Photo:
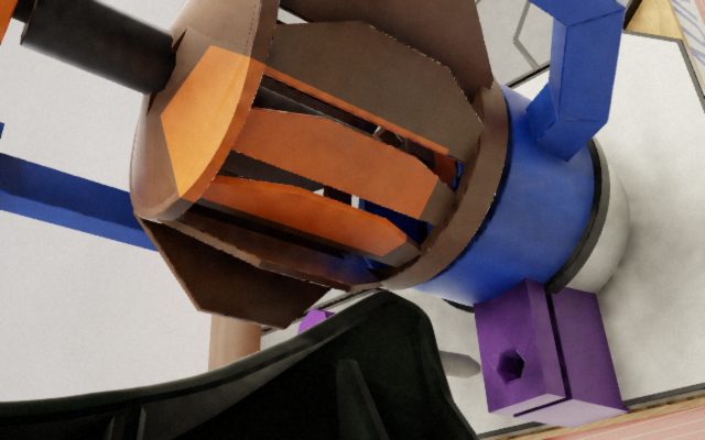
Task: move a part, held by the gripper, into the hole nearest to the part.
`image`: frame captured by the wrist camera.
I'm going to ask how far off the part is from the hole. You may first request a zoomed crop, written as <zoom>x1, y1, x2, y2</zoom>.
<zoom>420, 320, 540, 440</zoom>
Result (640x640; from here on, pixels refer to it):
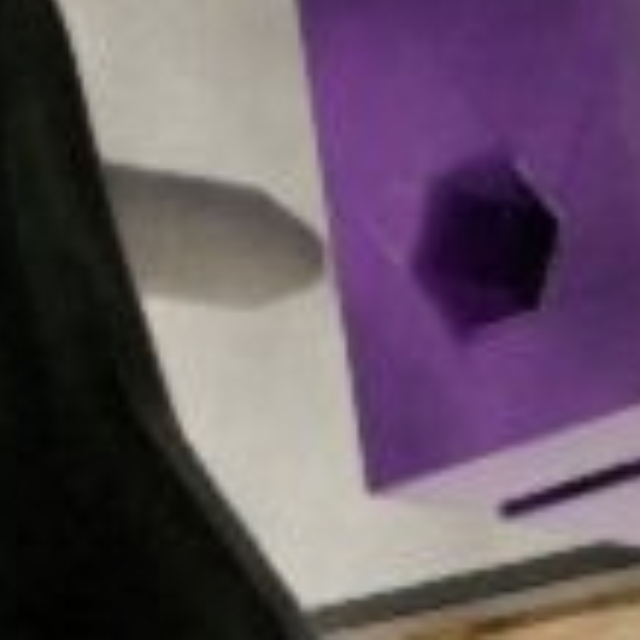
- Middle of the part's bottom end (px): [305, 259]
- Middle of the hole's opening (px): [482, 244]
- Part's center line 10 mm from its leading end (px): [145, 233]
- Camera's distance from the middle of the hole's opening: 19.0 cm
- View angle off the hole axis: 42°
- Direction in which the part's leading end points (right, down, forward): [0.83, 0.23, 0.51]
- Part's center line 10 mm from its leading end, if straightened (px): [153, 224]
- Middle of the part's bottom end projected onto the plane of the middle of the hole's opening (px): [464, 296]

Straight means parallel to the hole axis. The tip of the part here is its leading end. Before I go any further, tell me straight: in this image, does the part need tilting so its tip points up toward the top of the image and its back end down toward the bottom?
No

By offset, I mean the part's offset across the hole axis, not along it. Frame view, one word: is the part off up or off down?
down

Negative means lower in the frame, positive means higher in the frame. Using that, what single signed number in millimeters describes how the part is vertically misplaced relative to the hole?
-2.7 mm

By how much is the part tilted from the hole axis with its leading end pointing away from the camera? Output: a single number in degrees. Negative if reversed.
-2

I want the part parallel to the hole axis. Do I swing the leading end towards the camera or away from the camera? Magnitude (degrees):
2° away
